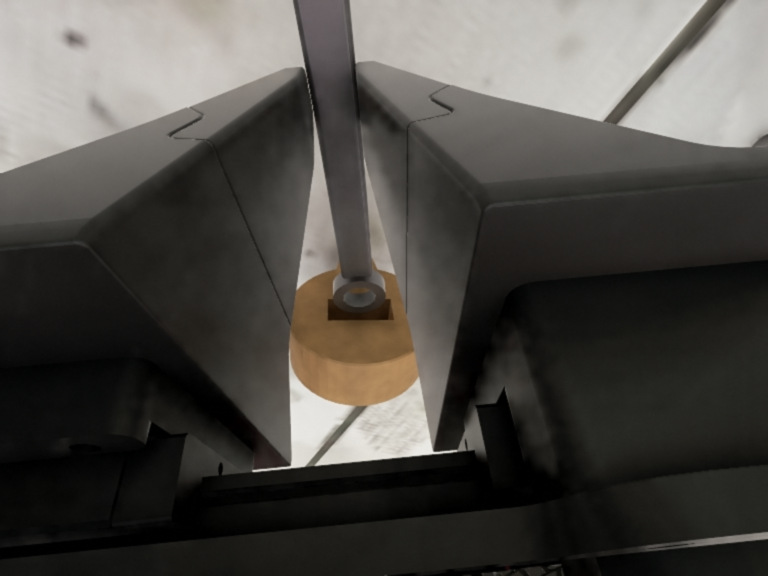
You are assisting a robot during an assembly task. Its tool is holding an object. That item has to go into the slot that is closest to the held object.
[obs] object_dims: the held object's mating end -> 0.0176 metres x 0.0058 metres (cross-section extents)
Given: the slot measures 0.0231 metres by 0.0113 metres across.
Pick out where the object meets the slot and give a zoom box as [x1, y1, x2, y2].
[240, 140, 510, 410]
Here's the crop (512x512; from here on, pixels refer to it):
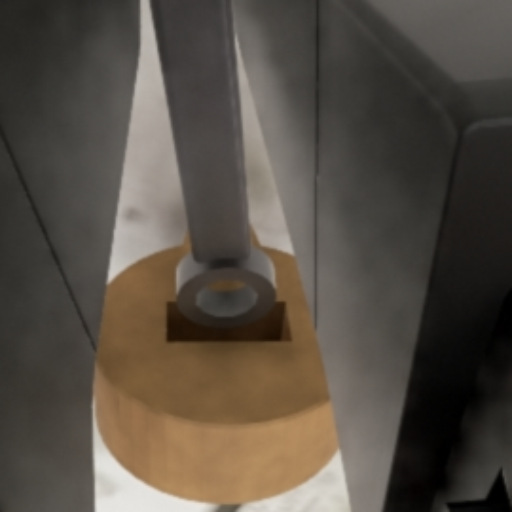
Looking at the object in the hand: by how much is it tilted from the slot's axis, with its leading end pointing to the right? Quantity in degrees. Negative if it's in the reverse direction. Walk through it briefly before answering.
Leading end at [229, 314]
50 mm back along its center line: [199, 106]
If it were straight, that would be at [244, 61]
The difference has a component of 41.5 px to the left
At about 7.02 px/mm, that's 41.5 / 7.02 = 5.9 mm
Its tail end leans asin(5.9 / 50) = 7° that way, so its leading end points to the right
Answer: 7
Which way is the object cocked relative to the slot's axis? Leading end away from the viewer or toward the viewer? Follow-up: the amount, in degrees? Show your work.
If it were straight, the object would be seen about 49° from end-on
It's seen about 35° from end-on
Its tail end leans 49 - 35 = 14° toward the viewer, so its leading end points away from the viewer
Answer: 14° away
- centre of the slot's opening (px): [228, 321]
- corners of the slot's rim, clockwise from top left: [166, 301], [285, 301], [292, 341], [165, 342]
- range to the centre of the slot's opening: 15.2 cm
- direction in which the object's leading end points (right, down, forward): [0.04, 0.61, 0.79]
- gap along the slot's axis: 1.7 mm
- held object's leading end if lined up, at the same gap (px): [228, 314]
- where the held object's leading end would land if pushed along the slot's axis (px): [229, 321]
